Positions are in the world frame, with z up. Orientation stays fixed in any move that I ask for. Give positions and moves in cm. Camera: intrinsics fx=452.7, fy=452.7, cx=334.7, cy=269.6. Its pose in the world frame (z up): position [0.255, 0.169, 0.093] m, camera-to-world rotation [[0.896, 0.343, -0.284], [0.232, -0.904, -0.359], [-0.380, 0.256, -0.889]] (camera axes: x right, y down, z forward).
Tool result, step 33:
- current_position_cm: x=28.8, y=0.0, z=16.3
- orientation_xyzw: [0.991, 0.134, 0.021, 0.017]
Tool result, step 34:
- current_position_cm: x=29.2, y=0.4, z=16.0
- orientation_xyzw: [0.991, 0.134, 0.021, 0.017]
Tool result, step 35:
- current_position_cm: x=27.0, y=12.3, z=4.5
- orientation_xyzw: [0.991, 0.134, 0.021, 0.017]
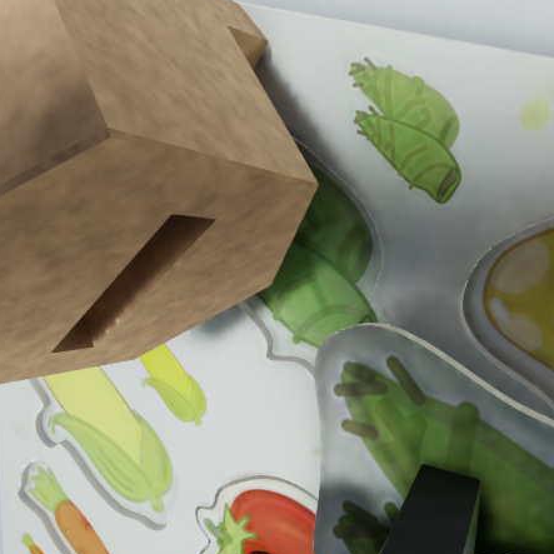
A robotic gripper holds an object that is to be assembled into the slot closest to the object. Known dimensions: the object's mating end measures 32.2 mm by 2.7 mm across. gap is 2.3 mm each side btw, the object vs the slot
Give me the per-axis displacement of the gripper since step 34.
x=-2.2, y=11.9, z=-11.5
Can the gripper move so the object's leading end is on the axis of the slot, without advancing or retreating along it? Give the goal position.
x=25.5, y=11.0, z=6.1
